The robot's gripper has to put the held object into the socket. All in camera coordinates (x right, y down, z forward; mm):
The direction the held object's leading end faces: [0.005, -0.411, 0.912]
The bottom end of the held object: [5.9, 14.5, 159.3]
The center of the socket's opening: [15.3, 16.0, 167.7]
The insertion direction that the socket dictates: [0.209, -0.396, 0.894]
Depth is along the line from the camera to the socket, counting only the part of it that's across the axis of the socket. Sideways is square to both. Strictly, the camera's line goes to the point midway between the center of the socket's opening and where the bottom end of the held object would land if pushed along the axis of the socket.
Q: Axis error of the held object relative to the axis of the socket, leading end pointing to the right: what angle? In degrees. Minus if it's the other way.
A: -12
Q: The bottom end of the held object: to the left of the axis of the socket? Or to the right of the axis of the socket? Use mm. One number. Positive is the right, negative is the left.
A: -9
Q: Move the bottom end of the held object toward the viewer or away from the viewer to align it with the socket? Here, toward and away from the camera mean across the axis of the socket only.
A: Away
